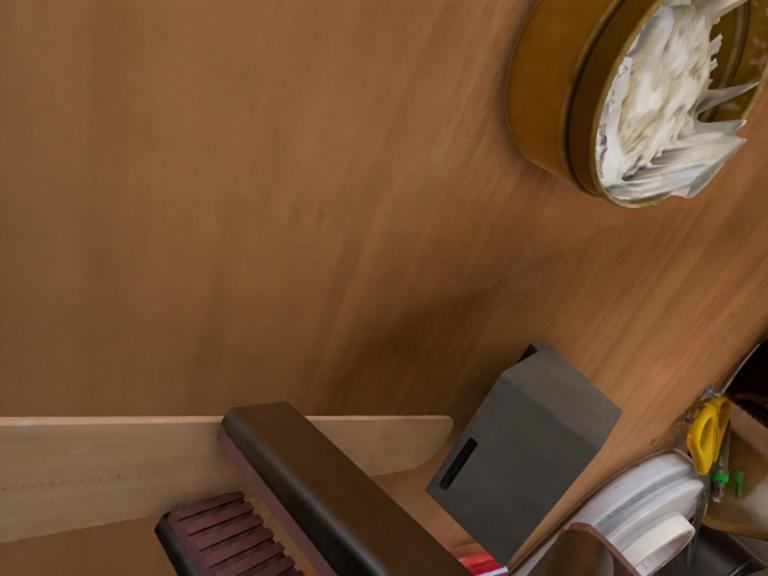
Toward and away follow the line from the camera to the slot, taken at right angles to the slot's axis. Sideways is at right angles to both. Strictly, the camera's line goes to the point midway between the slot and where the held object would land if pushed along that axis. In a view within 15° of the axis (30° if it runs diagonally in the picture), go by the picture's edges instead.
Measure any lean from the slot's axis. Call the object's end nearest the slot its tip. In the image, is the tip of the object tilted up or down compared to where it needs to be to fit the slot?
down
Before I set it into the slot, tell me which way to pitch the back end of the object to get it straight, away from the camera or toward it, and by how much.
Away from the camera by 12°
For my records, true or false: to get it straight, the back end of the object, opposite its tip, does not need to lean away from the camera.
False
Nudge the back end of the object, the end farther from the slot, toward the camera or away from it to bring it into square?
Away from it
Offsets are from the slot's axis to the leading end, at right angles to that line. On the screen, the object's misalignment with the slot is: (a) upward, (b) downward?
(a) upward
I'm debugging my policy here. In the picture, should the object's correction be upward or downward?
Downward
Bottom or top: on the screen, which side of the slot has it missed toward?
top
